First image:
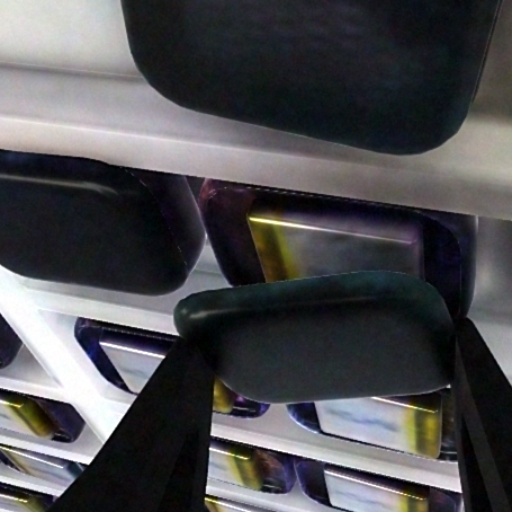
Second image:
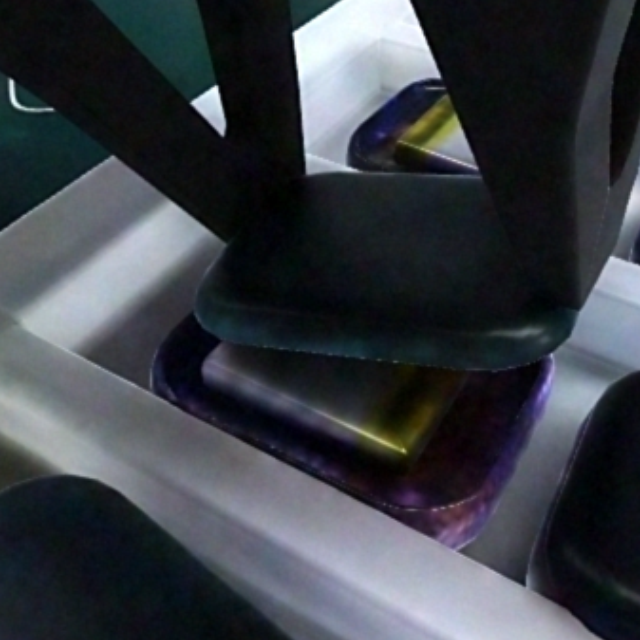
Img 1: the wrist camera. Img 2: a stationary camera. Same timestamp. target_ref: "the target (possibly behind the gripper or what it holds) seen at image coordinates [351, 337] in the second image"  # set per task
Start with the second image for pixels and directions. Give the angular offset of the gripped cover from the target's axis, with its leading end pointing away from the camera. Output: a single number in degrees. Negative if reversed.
-6
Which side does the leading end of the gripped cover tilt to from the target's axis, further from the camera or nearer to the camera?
nearer
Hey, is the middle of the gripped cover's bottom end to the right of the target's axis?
yes
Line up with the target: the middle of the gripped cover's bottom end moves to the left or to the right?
left
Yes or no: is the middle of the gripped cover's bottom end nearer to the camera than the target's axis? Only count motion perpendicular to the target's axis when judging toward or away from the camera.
no
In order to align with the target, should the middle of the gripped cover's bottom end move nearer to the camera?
yes
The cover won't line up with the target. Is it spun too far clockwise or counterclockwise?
It's spun 12° too far counterclockwise.
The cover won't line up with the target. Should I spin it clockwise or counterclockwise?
Spin it 12° clockwise.
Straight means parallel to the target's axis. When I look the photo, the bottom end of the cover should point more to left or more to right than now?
left
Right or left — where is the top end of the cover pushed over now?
It is pushed over to the left.
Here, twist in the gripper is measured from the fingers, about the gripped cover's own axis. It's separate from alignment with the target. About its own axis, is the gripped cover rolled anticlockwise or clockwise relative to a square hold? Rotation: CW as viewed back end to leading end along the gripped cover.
anticlockwise
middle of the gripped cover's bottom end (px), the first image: [322, 338]
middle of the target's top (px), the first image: [336, 276]
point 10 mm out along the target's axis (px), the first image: [321, 328]
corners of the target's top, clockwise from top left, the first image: [242, 217], [418, 241], [422, 331], [269, 305]
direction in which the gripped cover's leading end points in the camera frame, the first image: [0.06, -0.71, 0.70]
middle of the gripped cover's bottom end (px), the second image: [396, 261]
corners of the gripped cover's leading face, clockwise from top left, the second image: [285, 182], [598, 195], [567, 383], [164, 336]
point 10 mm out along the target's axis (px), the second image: [353, 277]
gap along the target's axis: 7.4 mm
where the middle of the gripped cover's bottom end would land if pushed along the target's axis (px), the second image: [392, 304]
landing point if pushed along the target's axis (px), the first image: [332, 301]
